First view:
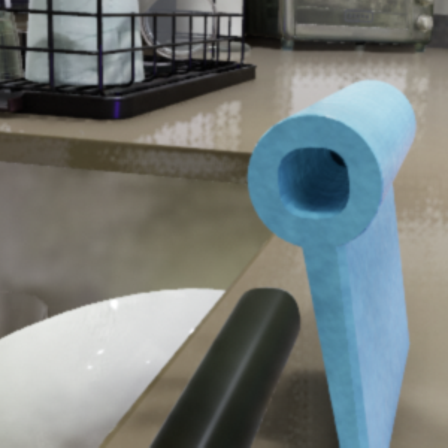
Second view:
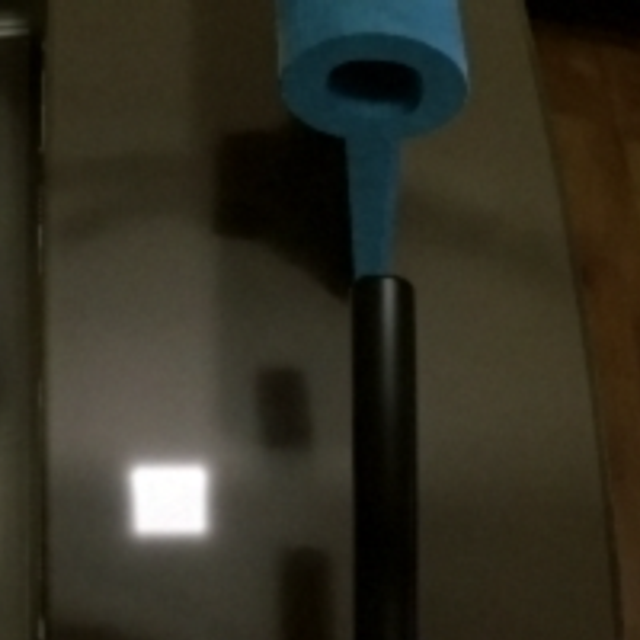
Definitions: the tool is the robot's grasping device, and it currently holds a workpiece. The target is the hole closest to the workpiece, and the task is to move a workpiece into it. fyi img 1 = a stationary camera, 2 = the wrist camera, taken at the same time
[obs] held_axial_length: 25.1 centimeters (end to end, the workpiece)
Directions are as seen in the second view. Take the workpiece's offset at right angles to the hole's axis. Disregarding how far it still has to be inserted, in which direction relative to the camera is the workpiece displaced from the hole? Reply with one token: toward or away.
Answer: away

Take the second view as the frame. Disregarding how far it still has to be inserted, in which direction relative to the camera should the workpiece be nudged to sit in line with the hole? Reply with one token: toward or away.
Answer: toward

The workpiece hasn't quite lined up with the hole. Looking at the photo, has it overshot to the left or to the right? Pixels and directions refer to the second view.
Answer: It has overshot to the left.

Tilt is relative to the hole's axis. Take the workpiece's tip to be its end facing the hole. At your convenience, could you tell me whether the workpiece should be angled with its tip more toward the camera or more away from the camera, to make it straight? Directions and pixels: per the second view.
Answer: Away
